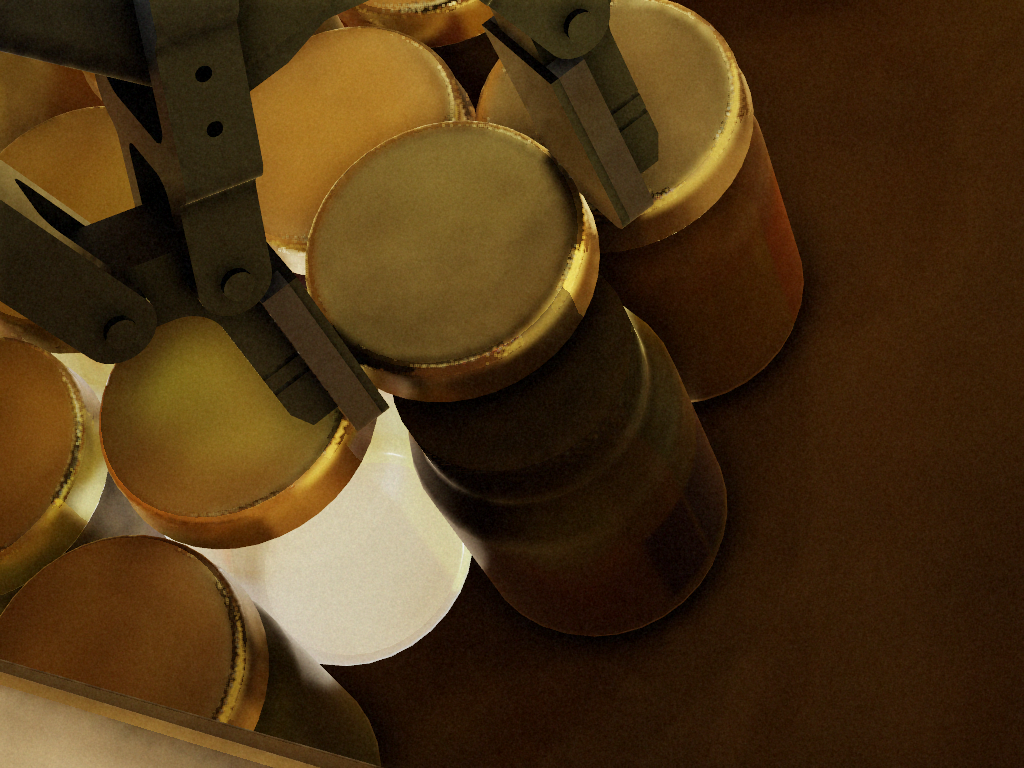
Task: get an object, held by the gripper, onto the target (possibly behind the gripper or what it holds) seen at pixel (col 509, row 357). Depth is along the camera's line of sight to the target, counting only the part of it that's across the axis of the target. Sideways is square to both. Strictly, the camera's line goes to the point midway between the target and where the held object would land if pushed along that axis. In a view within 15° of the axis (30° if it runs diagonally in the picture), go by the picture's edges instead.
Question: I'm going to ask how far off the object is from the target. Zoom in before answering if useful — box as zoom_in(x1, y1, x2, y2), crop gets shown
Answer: zoom_in(340, 80, 890, 630)
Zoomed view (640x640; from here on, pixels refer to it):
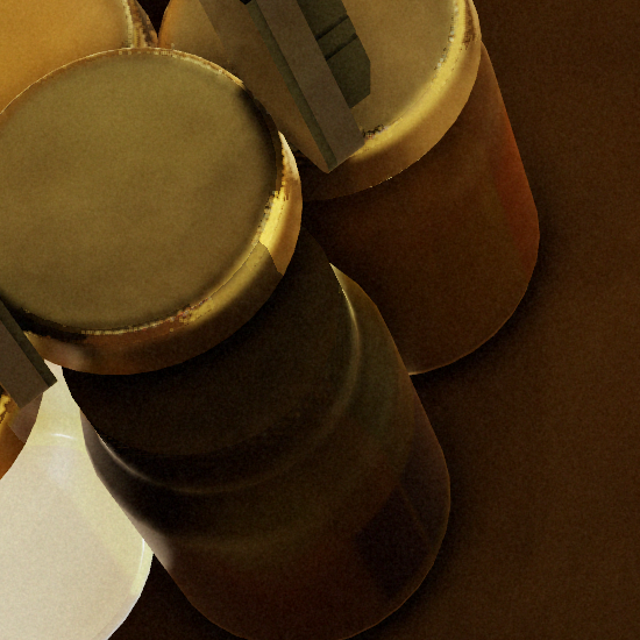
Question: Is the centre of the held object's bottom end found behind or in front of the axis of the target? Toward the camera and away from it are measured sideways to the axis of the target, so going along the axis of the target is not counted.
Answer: behind
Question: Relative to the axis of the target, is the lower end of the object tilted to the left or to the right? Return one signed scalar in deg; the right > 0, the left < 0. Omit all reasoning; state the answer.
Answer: -1
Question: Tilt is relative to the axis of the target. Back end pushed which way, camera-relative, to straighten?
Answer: Away from the camera.
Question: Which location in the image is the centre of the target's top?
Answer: [197, 322]
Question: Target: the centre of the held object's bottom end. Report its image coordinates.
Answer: [135, 222]
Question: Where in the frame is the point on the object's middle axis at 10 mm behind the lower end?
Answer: [118, 190]
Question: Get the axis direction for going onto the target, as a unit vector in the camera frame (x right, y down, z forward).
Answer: [0.27, 0.45, 0.85]
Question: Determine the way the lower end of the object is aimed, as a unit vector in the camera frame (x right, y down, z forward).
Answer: [0.22, 0.42, 0.88]
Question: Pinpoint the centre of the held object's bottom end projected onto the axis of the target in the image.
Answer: [186, 304]
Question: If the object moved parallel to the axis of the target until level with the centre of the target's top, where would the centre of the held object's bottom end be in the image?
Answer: [146, 240]
